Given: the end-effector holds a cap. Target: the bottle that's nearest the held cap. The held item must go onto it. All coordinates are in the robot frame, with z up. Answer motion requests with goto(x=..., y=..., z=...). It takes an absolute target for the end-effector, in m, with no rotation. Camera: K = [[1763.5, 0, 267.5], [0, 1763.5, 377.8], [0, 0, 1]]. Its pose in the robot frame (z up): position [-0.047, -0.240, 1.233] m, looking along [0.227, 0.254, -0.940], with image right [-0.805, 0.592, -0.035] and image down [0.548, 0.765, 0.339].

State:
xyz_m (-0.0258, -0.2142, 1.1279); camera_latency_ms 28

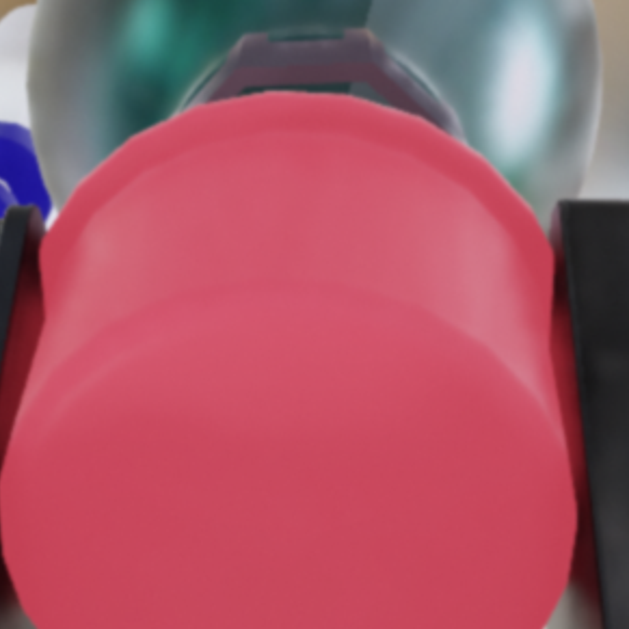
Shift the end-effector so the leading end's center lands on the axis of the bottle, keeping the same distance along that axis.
goto(x=-0.0263, y=-0.2137, z=1.1279)
